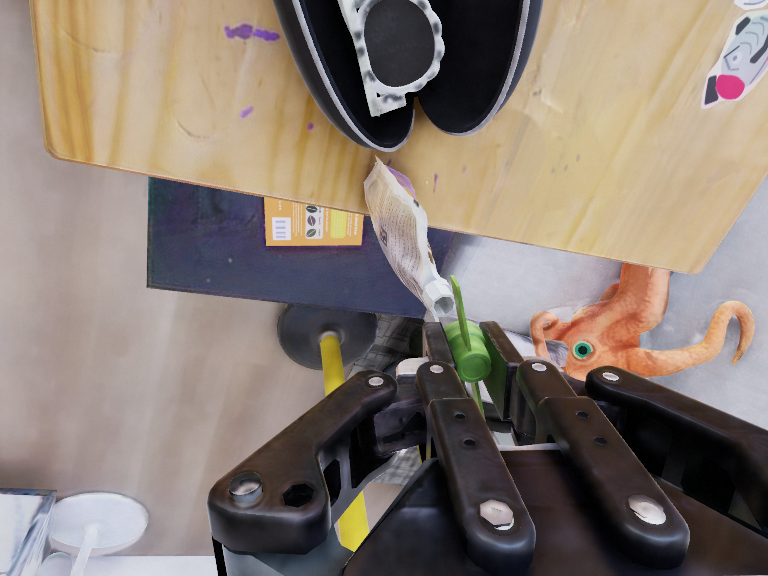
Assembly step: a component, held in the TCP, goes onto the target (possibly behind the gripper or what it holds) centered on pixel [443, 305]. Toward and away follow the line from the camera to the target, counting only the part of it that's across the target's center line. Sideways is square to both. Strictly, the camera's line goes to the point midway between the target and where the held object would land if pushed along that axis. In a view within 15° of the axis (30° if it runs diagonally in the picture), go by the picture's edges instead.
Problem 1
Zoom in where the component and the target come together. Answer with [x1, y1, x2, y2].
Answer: [380, 270, 510, 400]
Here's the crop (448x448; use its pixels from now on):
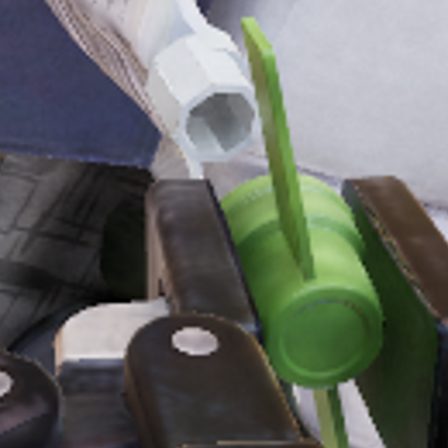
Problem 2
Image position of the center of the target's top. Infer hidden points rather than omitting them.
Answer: (219, 123)
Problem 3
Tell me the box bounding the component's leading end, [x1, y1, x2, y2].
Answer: [197, 171, 352, 308]
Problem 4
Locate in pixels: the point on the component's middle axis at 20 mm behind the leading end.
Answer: (327, 340)
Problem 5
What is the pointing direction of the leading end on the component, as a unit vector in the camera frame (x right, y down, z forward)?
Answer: [-0.10, -0.39, 0.91]
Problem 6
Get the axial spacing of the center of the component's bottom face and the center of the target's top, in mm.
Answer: 23.2 mm
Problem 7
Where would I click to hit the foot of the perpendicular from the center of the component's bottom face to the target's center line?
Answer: (287, 232)
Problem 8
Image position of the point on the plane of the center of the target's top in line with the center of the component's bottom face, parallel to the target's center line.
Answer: (208, 131)
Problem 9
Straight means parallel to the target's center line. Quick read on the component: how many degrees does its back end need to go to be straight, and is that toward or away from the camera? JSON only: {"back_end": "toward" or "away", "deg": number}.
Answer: {"back_end": "away", "deg": 10}
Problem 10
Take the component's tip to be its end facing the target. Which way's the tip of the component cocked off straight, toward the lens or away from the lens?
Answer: Away
